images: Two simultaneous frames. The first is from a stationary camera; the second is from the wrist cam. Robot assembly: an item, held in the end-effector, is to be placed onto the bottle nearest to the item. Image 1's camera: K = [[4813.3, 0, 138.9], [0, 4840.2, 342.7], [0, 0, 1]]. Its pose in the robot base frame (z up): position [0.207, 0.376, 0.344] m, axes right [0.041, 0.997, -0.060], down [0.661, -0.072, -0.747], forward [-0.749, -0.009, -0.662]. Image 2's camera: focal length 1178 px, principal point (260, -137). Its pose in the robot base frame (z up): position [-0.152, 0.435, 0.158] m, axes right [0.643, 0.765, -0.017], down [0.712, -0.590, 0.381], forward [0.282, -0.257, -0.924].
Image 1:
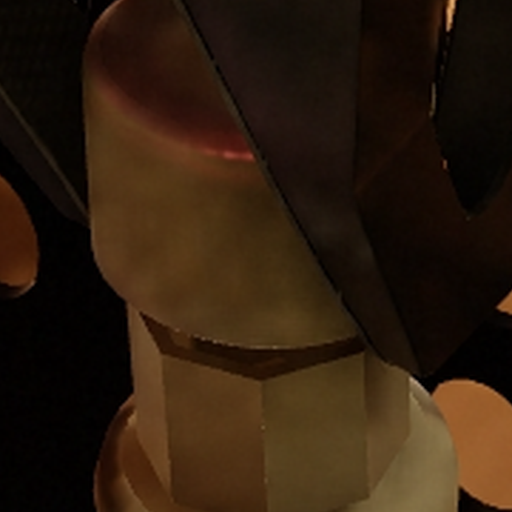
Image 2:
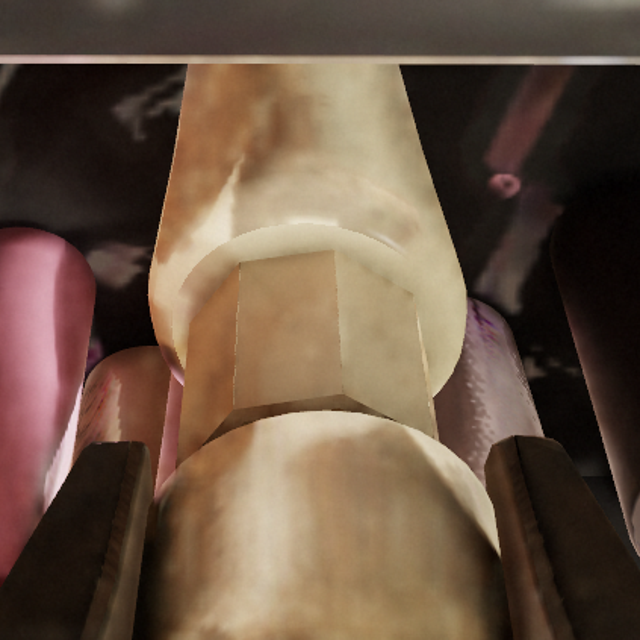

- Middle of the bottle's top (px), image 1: (265, 286)
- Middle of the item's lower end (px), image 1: (266, 252)
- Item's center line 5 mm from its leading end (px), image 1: (265, 202)
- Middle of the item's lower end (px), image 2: (318, 541)
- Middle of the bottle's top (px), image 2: (313, 497)
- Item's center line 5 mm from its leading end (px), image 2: (320, 599)
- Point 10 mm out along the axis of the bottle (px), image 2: (317, 618)
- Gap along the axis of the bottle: 0.38 cm
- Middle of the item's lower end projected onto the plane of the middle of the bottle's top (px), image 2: (317, 498)
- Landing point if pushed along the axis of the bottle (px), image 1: (268, 288)
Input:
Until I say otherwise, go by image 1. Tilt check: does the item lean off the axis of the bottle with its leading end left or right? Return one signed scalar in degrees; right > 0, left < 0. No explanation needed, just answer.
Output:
-2
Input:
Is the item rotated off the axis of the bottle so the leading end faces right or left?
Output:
Left
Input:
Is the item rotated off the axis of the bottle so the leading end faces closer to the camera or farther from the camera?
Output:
Closer
